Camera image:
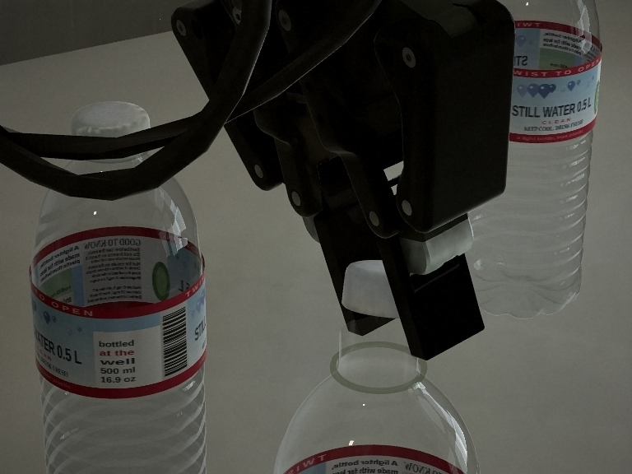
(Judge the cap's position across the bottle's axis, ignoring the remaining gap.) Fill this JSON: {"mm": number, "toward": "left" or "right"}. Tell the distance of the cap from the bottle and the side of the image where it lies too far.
{"mm": 3, "toward": "right"}
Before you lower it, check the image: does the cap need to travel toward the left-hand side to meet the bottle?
Yes
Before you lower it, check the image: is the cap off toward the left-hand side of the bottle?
No
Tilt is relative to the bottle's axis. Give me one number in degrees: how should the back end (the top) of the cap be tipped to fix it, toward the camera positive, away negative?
+19°
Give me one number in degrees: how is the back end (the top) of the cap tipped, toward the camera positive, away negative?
-19°
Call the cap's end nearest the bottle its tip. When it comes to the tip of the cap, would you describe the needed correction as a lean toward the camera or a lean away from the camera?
Away
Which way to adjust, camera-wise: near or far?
Near.
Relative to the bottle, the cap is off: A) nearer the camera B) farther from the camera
B
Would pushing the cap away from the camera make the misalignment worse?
Yes
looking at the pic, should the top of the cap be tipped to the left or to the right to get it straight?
left
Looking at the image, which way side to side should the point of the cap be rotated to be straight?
Right
